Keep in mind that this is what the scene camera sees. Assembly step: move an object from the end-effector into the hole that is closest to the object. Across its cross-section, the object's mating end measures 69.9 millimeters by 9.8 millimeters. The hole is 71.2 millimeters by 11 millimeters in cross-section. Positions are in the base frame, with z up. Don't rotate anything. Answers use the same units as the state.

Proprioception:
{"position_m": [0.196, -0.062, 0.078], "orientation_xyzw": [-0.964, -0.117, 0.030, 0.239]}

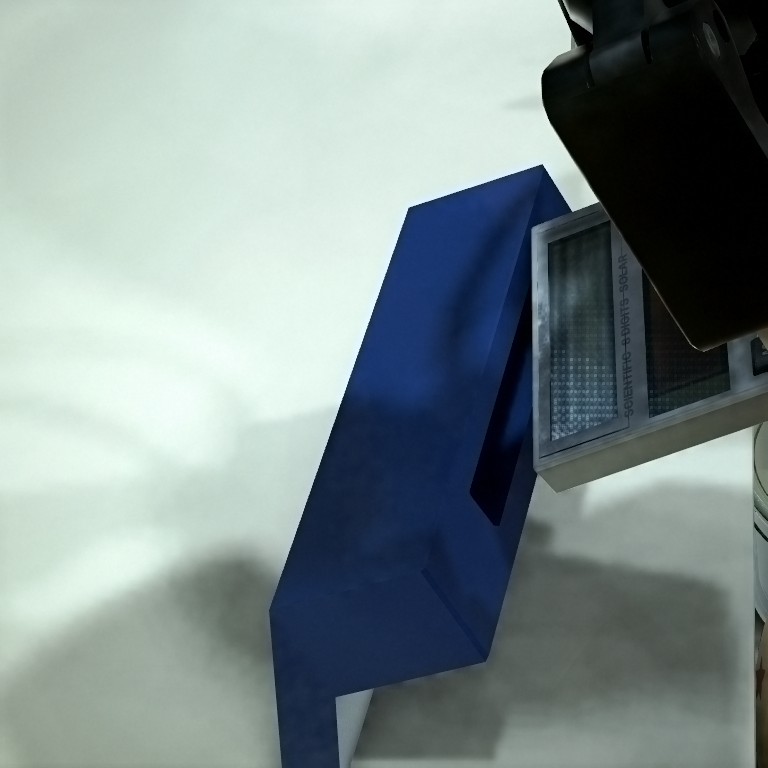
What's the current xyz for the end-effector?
[0.196, -0.062, 0.078]
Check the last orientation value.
[-0.964, -0.117, 0.030, 0.239]
